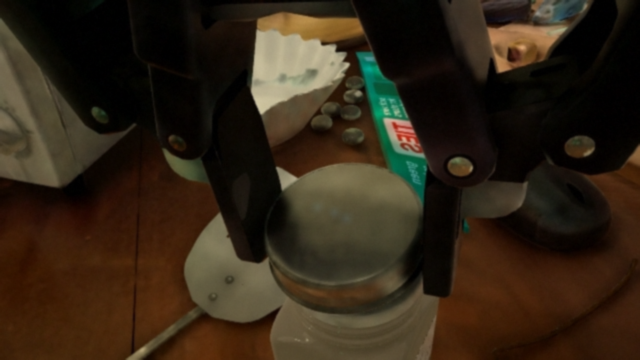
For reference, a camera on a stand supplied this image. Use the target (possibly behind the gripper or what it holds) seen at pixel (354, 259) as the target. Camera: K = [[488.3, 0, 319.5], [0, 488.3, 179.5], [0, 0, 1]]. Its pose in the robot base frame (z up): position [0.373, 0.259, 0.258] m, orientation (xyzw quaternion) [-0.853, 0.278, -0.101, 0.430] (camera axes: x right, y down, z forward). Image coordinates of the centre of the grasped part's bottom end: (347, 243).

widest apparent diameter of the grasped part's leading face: 161 px
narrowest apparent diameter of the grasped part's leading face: 128 px
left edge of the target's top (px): (286, 261)
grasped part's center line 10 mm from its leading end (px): (341, 220)
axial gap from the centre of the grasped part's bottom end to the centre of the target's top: 6 mm
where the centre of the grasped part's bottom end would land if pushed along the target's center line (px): (347, 257)
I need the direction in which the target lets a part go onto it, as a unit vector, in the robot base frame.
[0.00, 0.00, -1.00]
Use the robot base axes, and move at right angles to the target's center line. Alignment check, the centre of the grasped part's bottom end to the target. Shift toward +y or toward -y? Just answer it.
-y
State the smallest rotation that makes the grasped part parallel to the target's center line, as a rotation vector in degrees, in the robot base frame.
[-2, 9, 0]
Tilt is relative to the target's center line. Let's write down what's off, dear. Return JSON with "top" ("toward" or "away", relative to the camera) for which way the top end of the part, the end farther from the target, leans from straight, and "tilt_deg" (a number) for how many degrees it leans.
{"top": "toward", "tilt_deg": 7}
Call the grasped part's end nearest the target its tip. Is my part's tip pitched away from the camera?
Yes.
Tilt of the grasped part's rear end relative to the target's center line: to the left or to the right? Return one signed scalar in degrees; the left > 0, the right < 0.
6
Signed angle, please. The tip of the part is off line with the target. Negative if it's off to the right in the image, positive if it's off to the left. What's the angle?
-6°
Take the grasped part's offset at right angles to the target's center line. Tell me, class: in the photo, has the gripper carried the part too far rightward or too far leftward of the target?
It has carried it too far leftward.
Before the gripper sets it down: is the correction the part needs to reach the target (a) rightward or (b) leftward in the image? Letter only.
a
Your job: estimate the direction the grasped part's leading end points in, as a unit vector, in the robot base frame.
[0.16, 0.03, -0.99]
